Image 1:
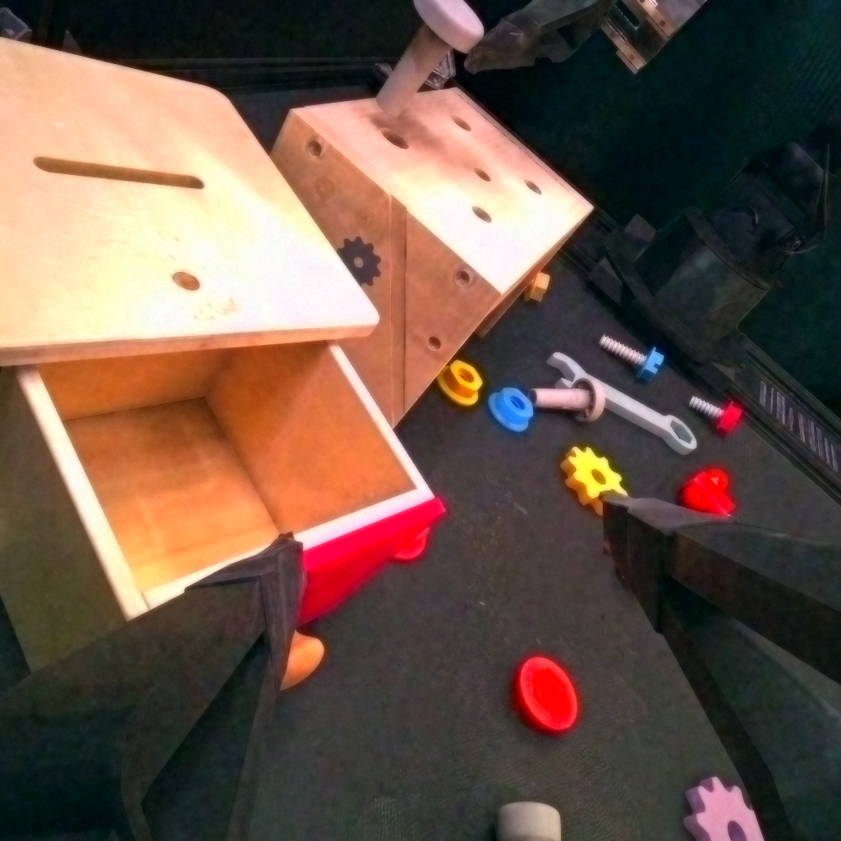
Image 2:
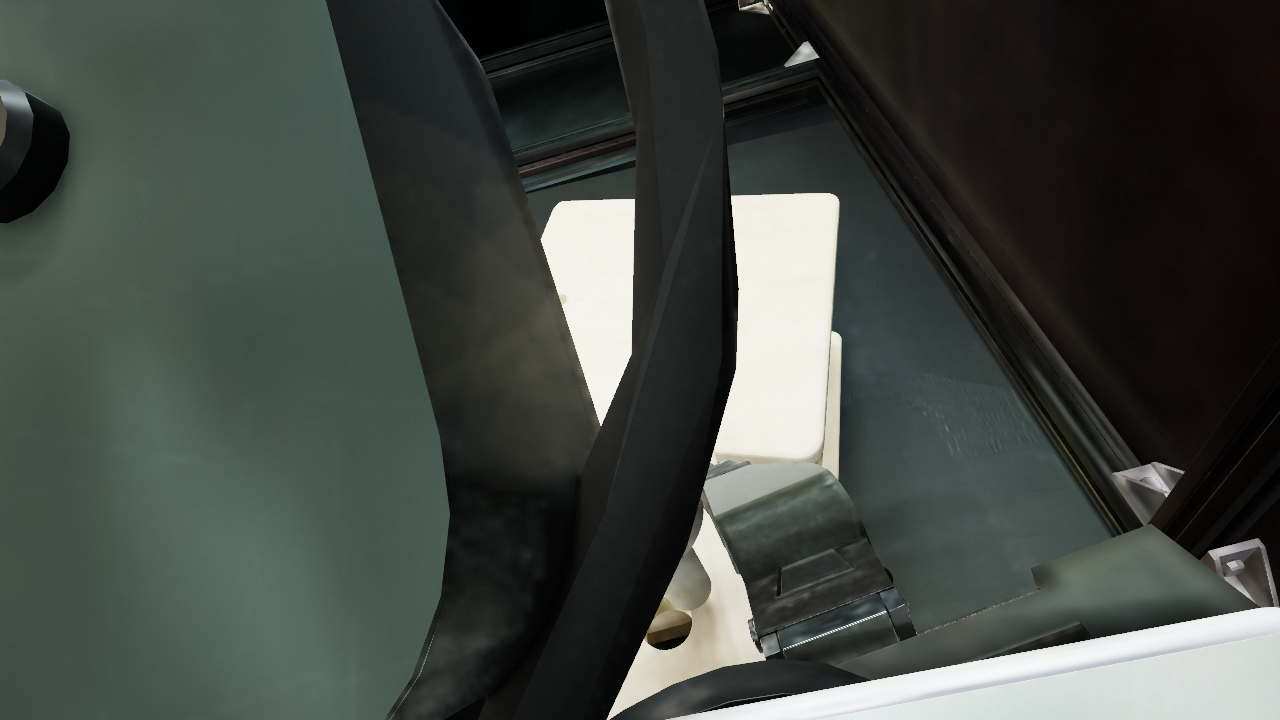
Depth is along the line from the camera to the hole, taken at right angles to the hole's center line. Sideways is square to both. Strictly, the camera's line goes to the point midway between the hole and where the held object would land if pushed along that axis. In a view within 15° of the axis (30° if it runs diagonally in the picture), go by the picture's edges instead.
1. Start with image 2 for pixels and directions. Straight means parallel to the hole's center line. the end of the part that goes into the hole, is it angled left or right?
right
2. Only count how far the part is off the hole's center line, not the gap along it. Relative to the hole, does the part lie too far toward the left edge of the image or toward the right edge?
It lies too far toward the right edge.
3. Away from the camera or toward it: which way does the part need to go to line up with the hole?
toward
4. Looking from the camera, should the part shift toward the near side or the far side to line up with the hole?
Near side
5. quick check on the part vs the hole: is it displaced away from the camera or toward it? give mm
away from the camera, 1.6 mm
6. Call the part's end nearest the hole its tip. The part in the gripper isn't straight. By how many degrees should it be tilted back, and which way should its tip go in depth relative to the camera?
4°, tip away from the camera
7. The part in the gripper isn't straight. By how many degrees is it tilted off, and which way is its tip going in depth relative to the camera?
4°, tip toward the camera
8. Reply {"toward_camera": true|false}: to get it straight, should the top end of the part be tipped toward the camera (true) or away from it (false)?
{"toward_camera": true}
